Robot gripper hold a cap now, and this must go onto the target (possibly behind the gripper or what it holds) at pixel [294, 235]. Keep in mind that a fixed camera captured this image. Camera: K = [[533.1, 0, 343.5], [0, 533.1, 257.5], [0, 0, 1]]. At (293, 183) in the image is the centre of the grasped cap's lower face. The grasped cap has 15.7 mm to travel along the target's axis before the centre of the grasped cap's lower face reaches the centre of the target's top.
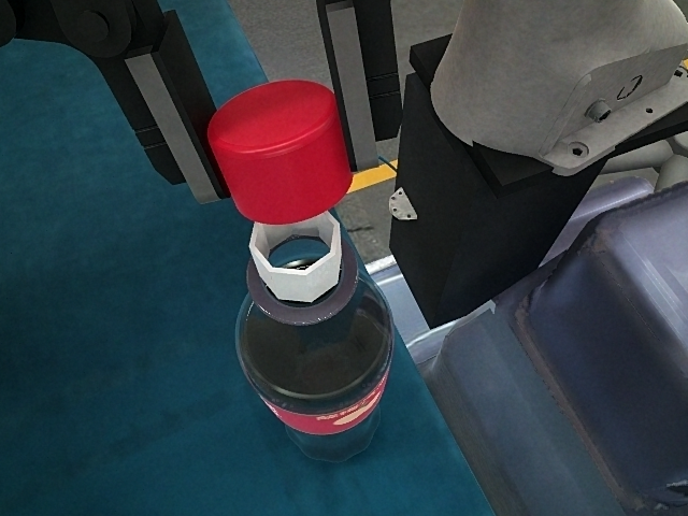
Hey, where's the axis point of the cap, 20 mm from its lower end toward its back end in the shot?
(270, 111)
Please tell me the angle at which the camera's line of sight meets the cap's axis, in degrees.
54°
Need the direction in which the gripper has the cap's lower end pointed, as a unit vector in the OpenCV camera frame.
[0.18, 0.69, 0.70]
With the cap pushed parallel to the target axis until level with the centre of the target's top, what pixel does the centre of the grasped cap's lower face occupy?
(299, 217)
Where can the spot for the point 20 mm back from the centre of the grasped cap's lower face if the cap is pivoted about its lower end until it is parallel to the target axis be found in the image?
(283, 127)
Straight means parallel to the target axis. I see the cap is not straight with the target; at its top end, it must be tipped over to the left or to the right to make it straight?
It must be tipped to the right.
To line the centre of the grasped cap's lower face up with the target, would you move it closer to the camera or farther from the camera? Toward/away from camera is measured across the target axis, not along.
closer
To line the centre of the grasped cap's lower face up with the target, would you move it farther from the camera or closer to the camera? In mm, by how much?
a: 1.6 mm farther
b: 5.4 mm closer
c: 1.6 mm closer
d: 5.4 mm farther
b
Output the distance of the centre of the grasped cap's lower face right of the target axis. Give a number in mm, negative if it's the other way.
2.2
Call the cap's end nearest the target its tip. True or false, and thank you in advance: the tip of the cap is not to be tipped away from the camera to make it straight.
False
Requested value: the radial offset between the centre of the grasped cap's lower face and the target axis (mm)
5.8 mm
